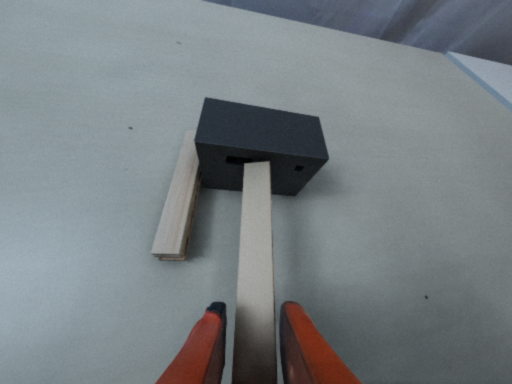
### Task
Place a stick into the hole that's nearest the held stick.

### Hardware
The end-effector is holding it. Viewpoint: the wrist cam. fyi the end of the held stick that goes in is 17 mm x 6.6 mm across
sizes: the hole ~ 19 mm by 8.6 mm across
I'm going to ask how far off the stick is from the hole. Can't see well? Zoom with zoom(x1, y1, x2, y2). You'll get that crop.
zoom(150, 110, 300, 260)
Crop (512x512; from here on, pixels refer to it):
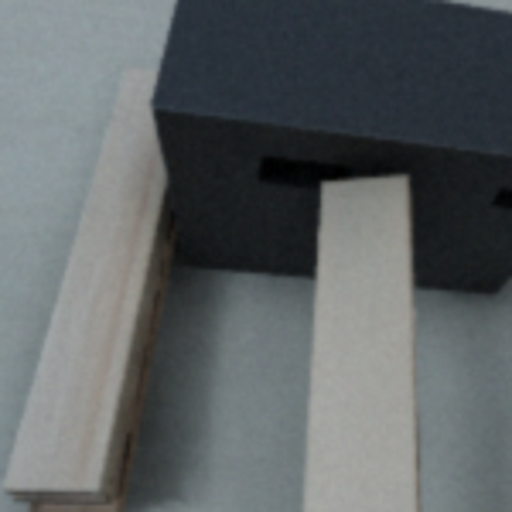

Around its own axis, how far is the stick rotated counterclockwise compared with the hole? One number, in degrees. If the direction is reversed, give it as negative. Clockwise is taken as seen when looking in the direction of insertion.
19

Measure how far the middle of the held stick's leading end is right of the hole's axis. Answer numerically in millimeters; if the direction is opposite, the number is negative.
12.0

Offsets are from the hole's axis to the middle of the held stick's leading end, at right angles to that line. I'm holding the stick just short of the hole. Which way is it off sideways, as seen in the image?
Right.

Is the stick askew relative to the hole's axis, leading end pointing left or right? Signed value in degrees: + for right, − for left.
0

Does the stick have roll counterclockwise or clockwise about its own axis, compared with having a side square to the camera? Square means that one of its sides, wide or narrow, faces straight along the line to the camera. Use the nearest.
Counterclockwise
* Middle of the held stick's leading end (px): [366, 186]
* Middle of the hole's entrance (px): [306, 174]
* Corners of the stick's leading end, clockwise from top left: [321, 180], [408, 173], [410, 193], [327, 199]
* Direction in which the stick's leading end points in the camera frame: [0.02, -0.89, 0.46]
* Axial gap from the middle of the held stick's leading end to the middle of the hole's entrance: 2.6 mm
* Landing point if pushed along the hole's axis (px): [366, 176]
